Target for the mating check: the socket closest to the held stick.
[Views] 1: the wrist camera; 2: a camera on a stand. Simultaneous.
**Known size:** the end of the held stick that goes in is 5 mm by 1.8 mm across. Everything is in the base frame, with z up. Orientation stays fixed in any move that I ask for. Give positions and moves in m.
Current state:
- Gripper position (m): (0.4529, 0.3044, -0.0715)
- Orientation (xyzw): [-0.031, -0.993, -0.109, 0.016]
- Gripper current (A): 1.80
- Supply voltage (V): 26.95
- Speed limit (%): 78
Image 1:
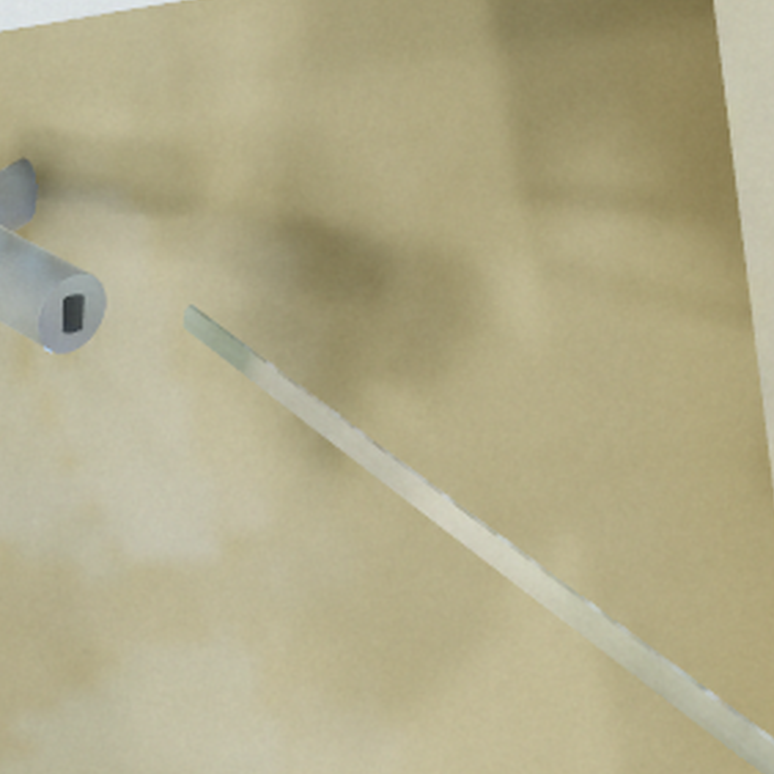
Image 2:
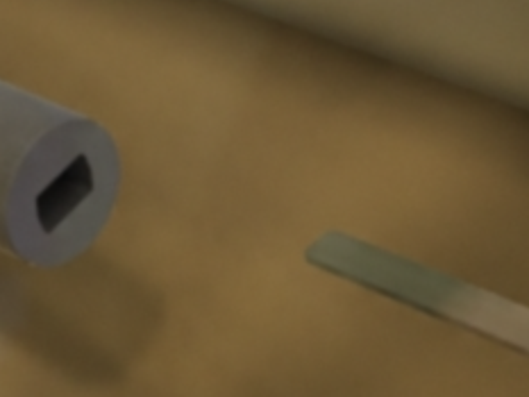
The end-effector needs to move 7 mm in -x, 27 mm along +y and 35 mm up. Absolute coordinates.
(0.4459, 0.3314, -0.0365)
